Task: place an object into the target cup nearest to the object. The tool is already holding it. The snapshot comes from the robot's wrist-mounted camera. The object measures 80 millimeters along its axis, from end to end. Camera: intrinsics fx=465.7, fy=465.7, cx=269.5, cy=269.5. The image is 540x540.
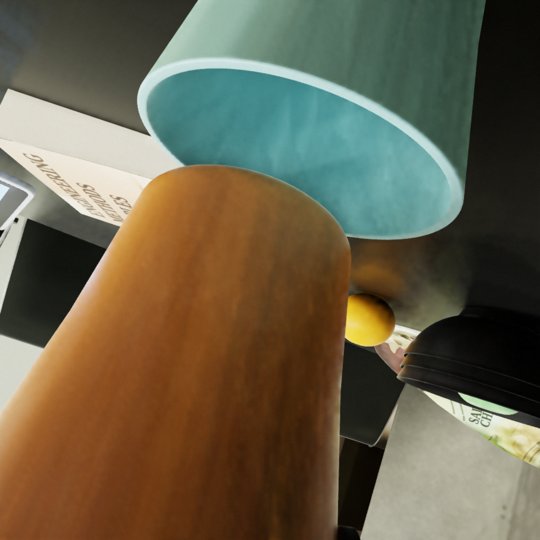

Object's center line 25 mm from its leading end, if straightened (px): x=217, y=311
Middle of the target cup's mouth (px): x=292, y=173
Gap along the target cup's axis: 11.3 mm
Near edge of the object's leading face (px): x=264, y=168
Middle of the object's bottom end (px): x=247, y=227
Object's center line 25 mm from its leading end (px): x=222, y=307
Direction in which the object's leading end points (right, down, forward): [0.24, -0.87, 0.44]
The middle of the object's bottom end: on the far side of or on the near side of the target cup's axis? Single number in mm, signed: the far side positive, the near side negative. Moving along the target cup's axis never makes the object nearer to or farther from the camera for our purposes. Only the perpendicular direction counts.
20.8
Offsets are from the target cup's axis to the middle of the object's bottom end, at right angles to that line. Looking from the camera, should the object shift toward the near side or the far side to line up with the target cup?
Near side
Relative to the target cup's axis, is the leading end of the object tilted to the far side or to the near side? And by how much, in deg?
Far side, 15 deg
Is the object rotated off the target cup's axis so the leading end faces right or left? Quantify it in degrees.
Left, 3 deg
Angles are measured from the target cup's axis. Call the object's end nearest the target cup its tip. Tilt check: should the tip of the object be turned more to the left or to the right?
right
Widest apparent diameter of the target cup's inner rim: 320 px
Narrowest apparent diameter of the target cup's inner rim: 133 px
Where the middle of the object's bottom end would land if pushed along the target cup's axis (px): x=260, y=192
